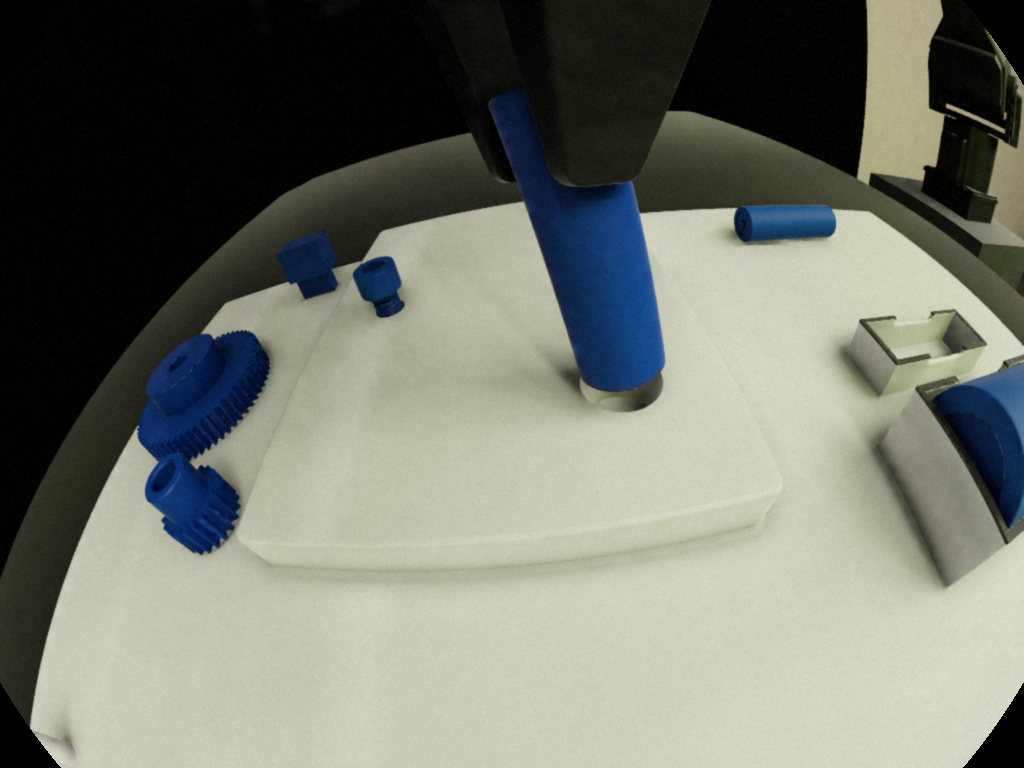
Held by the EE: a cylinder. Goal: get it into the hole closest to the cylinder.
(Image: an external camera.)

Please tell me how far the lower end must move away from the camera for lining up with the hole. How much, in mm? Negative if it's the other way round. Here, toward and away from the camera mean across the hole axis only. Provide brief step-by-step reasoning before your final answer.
Lower end at [622, 364], hole at [621, 380]
Gap along the axis ≈ 7.5 mm
Pushed straight in, it lands at [621, 393]
Its miss has a component of 12.9 px towards the camera
Scale that way ≈ 3.56 px/mm
Offset = 12.9 / 3.56 = 3.6 mm
Final answer: 3.6
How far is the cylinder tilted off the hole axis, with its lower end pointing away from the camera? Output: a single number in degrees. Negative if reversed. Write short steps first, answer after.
If it were straight, the cylinder would be seen about 48° from end-on
It's seen about 53° from end-on
Its tail end leans 53 - 48 = 5° away from the camera, so its lower end points towards the camera
Final answer: -5
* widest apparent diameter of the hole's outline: 82 px
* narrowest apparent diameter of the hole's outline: 57 px
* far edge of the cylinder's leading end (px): [623, 340]
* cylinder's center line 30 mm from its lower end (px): [582, 206]
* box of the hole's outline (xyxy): [580, 353, 662, 411]
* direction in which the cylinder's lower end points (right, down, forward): [0.33, 0.76, 0.56]
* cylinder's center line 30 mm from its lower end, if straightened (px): [620, 207]
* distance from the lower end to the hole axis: 3.6 mm
